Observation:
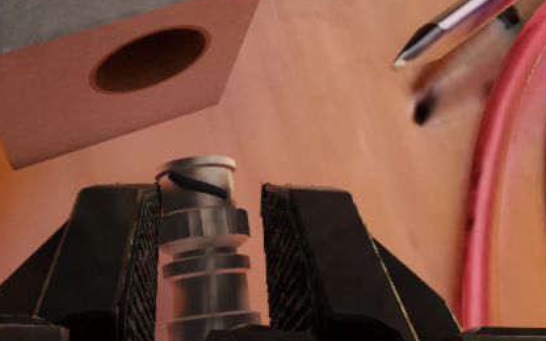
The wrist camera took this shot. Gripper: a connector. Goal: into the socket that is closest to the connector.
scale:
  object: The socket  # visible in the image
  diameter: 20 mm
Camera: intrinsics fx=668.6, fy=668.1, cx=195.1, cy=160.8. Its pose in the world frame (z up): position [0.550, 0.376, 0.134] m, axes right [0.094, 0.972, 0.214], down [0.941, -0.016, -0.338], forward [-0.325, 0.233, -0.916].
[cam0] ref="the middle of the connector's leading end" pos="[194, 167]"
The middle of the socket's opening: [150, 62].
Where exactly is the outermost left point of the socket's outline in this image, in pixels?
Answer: [95, 84]
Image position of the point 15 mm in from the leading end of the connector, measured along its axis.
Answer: [205, 260]
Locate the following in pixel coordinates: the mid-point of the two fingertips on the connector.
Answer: [202, 197]
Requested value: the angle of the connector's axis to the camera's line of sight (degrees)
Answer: 75
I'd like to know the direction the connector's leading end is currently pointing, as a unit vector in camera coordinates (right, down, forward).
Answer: [-0.11, -0.96, 0.26]
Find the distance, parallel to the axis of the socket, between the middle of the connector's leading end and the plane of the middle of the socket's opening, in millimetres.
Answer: 20 mm
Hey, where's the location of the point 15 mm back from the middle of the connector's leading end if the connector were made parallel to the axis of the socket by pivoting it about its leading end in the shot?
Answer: [230, 254]
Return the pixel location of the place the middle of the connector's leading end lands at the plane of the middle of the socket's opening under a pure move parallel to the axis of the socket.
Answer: [150, 60]
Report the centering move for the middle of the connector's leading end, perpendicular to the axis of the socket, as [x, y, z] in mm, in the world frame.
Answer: [0.0, 0.1, -0.7]
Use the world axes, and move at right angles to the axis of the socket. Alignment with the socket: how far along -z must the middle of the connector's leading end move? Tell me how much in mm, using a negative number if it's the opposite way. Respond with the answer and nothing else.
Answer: 1
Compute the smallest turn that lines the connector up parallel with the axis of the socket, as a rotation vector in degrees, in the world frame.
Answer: [1, -3, 15]
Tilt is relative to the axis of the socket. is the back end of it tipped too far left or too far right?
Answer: left
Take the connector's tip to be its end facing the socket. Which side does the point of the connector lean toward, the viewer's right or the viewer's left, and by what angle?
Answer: The viewer's right, 15°
